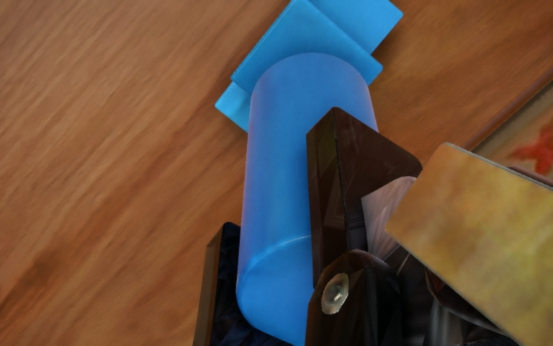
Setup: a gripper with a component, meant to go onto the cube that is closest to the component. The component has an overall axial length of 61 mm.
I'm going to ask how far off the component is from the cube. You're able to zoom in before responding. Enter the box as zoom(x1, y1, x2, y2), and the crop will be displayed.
zoom(170, 0, 490, 320)
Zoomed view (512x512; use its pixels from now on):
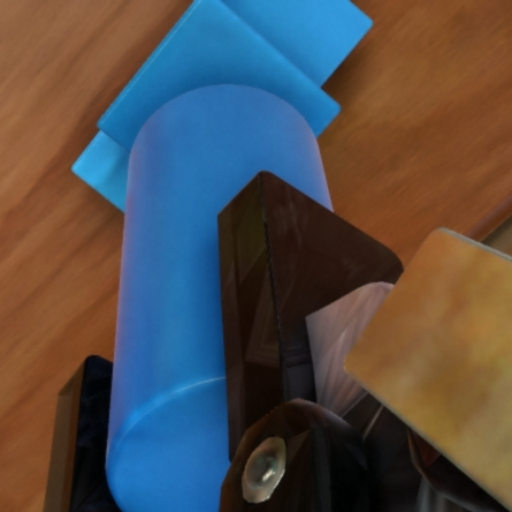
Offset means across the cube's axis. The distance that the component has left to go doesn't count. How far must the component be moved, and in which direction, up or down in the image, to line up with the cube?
7 mm up
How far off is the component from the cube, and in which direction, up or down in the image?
7 mm down
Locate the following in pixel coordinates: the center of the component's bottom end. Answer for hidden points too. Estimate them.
[224, 169]
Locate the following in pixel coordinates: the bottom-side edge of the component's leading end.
[221, 246]
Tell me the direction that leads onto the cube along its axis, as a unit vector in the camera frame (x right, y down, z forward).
[0.06, -0.27, 0.96]
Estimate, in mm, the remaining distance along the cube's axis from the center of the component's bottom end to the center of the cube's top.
Hard to tell from nearly end-on: probably 0 to 16 mm. A side view would help.
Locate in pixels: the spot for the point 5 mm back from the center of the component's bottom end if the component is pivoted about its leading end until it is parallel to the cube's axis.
[223, 175]
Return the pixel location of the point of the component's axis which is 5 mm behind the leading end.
[225, 187]
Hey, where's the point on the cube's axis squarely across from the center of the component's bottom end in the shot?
[216, 125]
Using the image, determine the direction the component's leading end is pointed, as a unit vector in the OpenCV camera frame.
[0.01, -0.62, 0.78]
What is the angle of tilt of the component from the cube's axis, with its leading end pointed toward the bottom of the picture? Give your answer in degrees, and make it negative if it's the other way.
-23
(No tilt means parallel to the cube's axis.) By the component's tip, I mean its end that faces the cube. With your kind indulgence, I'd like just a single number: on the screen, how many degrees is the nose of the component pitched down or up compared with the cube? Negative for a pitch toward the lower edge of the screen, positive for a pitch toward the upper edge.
+23°
